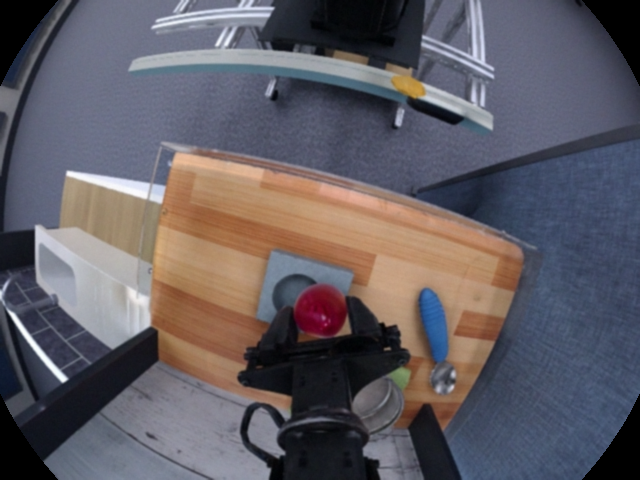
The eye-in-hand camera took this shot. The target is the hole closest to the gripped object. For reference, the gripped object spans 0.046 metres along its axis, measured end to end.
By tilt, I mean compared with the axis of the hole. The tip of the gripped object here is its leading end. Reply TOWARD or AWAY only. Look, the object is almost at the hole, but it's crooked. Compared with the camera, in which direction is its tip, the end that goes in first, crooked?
AWAY
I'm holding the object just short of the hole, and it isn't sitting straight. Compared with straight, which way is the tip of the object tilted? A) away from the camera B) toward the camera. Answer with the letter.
A
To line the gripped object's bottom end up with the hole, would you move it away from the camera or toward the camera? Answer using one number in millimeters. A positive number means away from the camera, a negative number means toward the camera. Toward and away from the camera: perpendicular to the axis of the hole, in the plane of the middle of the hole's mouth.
-0.5
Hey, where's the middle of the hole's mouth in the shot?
(297, 298)
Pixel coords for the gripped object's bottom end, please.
(321, 307)
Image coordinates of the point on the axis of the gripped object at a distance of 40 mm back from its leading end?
(319, 323)
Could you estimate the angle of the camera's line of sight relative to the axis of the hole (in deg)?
20°
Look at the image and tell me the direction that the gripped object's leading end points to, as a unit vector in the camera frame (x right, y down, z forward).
[0.03, 0.01, 1.00]
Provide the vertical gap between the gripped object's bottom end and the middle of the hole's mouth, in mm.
5.5 mm
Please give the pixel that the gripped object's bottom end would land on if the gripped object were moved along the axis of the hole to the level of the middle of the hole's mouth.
(321, 305)
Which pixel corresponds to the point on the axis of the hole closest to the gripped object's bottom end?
(296, 300)
